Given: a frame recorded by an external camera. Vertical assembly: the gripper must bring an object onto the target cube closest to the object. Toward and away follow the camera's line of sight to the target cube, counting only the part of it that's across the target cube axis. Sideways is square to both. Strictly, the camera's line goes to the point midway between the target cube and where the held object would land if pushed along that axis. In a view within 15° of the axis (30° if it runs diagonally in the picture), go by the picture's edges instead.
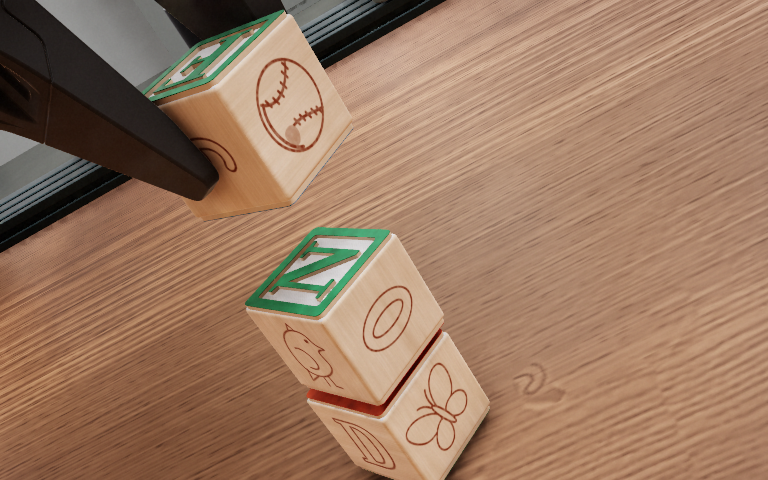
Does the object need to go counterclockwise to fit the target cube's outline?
No
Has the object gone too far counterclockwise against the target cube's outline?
Yes
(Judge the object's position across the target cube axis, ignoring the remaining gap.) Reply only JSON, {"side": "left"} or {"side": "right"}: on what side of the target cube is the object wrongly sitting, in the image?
{"side": "right"}
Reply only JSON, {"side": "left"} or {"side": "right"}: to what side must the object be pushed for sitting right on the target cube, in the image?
{"side": "left"}
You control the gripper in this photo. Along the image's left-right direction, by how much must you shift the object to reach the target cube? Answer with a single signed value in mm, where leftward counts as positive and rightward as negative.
+4.9 mm
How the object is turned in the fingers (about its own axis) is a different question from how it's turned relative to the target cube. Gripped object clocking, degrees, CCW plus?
+12.0°
